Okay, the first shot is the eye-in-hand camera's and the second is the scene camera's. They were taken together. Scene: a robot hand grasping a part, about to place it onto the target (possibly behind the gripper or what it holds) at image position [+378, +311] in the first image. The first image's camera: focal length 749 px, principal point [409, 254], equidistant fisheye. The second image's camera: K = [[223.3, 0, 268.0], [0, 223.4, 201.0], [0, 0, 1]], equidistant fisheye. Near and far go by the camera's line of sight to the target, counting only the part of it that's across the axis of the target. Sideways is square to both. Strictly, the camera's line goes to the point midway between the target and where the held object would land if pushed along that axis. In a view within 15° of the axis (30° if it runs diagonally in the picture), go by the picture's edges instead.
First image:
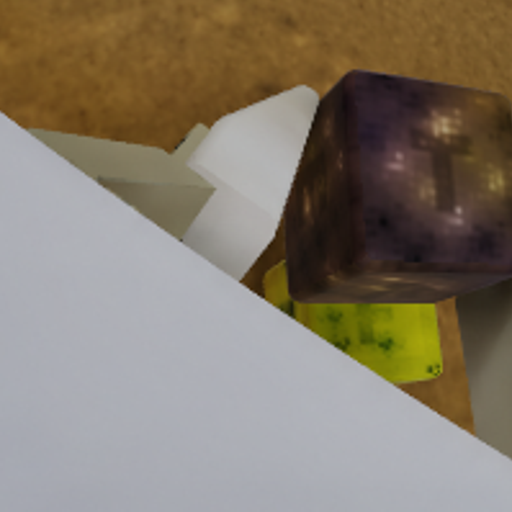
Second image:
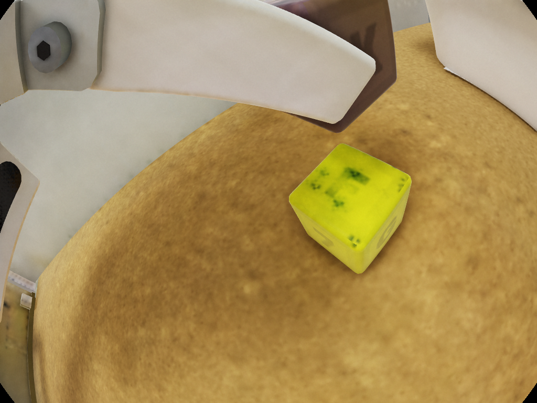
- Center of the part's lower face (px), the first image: [359, 222]
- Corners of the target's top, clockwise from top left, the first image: [307, 244], [429, 243], [445, 374], [321, 386]
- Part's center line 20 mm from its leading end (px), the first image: [402, 196]
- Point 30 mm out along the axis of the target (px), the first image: [438, 290]
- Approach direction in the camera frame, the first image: [-0.48, 0.22, 0.85]
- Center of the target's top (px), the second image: [349, 185]
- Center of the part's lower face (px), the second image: [330, 92]
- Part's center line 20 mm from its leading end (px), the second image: [316, 41]
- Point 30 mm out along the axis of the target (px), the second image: [337, 121]
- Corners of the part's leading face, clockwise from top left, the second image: [264, 107], [324, 65], [398, 82], [339, 139]
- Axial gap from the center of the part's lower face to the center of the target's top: 26.0 mm
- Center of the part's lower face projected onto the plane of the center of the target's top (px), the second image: [342, 143]
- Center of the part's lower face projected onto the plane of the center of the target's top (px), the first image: [315, 249]

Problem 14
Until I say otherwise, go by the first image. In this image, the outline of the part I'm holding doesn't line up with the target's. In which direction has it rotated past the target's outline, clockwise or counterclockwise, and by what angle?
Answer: Clockwise, 2°.

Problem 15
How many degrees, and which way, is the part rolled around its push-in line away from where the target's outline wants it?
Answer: 2° clockwise.

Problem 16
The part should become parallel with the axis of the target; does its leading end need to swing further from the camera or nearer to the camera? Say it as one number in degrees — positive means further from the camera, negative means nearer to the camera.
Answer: 0

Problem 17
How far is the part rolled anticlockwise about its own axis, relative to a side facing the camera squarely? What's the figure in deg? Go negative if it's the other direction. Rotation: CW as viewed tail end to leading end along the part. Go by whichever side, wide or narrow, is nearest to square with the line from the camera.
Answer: -31

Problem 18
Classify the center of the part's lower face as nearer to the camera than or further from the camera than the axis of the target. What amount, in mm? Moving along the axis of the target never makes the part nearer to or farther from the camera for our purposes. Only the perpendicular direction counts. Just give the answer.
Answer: 8.7 mm nearer

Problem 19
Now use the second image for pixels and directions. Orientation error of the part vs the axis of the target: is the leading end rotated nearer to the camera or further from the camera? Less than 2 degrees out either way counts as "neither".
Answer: neither
